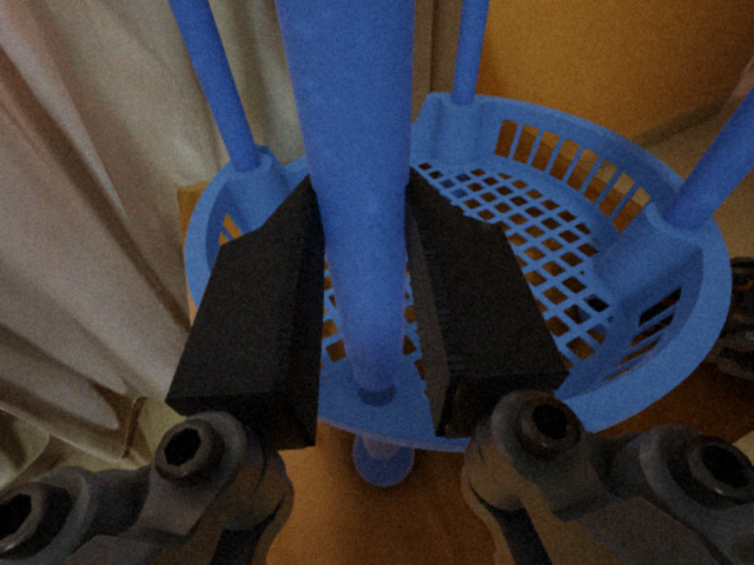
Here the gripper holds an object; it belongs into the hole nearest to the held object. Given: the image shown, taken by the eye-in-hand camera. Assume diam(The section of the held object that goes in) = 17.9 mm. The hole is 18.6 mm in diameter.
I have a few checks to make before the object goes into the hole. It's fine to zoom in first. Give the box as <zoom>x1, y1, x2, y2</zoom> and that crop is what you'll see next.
<zoom>270, 250, 480, 460</zoom>
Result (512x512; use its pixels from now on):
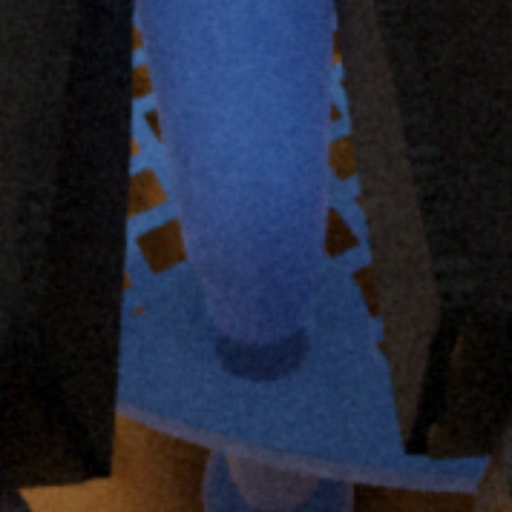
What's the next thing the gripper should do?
It's lined up and straight, so guide it straight in.
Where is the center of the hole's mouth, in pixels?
(261, 329)
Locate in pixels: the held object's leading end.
(259, 297)
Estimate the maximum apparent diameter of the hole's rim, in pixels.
106 px
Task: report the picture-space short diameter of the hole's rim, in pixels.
100 px
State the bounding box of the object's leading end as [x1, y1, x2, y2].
[206, 250, 313, 348]
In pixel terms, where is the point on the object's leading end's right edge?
(313, 291)
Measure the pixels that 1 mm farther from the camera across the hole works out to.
5.3
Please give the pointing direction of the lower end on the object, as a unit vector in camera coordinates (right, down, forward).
[0.04, 0.67, 0.74]
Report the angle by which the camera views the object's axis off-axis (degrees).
28°
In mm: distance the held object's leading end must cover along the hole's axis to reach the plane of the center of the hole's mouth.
12.2 mm
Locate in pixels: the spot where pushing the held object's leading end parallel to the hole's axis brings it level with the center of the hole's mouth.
(263, 328)
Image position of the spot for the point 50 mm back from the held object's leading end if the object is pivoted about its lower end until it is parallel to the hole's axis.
(241, 110)
